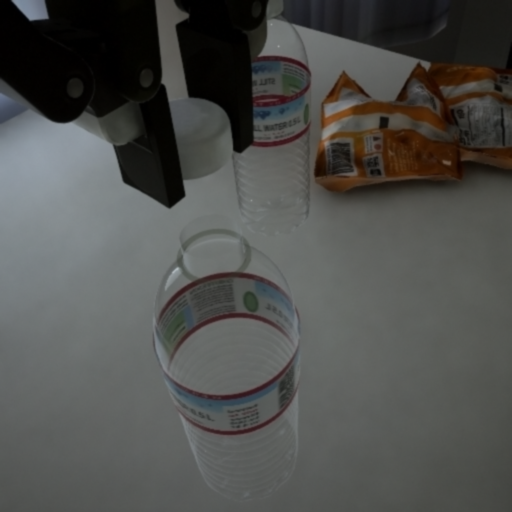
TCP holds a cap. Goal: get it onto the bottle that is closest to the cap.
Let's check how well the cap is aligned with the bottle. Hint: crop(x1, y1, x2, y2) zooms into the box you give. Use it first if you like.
crop(40, 60, 290, 310)
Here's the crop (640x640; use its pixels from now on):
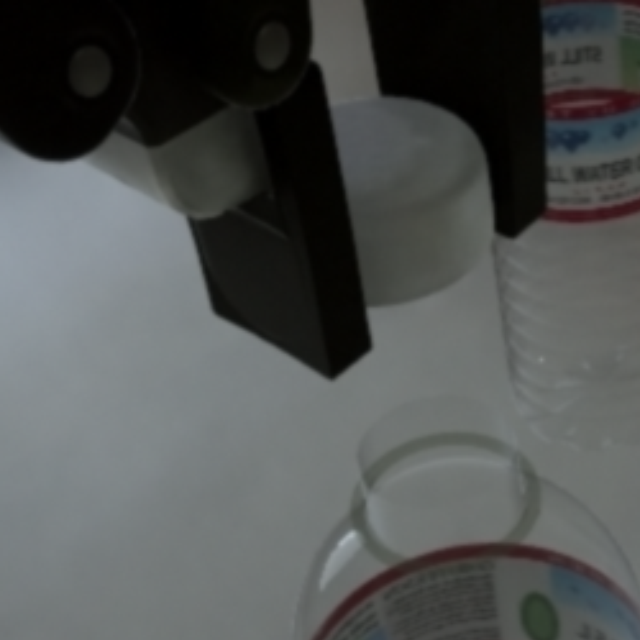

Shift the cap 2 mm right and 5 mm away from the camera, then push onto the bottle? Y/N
No. That move goes the wrong way. Move the cap 2 mm right and 5 mm toward the camera. Then slide it straight on.
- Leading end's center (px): (380, 235)
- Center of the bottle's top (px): (436, 449)
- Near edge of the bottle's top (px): (447, 507)
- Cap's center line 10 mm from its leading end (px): (369, 166)
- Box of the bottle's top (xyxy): [356, 395, 515, 508]
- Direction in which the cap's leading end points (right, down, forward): [0.04, 0.66, 0.75]
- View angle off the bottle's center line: 46°
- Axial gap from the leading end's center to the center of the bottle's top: 33 mm
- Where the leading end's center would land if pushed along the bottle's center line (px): (418, 425)
